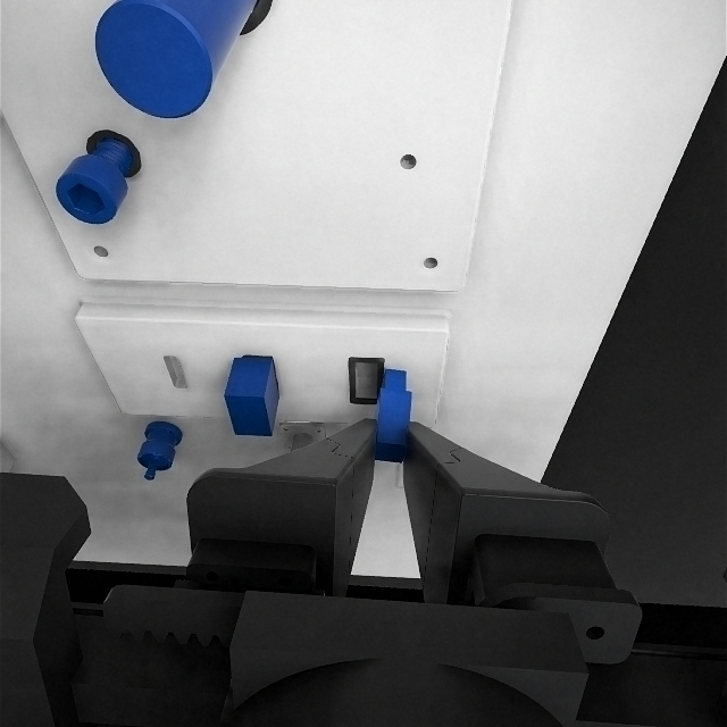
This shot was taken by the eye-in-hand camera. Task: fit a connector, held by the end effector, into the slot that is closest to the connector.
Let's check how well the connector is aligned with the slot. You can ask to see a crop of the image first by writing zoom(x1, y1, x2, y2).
zoom(340, 340, 470, 470)
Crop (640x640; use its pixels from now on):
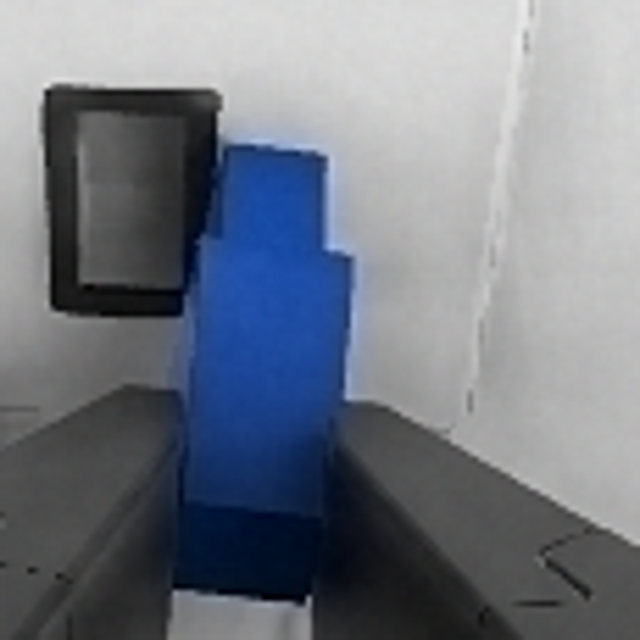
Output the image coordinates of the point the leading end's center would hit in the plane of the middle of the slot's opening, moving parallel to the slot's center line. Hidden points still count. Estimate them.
(254, 210)
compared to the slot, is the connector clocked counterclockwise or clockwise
clockwise
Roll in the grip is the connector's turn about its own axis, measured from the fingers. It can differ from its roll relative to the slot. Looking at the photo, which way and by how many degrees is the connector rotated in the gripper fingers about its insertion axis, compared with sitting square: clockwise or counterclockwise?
clockwise, 6°
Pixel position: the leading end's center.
(253, 236)
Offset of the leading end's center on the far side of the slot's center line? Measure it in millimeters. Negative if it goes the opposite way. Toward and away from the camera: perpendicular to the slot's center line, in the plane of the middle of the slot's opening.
-0.4
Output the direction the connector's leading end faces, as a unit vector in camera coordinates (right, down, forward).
[0.05, -0.73, 0.68]
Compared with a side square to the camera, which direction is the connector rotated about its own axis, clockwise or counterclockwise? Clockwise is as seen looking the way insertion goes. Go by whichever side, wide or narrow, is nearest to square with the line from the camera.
clockwise
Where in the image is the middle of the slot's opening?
(130, 208)
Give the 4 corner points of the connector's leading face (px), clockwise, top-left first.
(225, 141), (326, 153), (279, 325), (184, 314)
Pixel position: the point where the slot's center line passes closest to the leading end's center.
(128, 234)
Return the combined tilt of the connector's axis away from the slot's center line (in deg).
1 degree
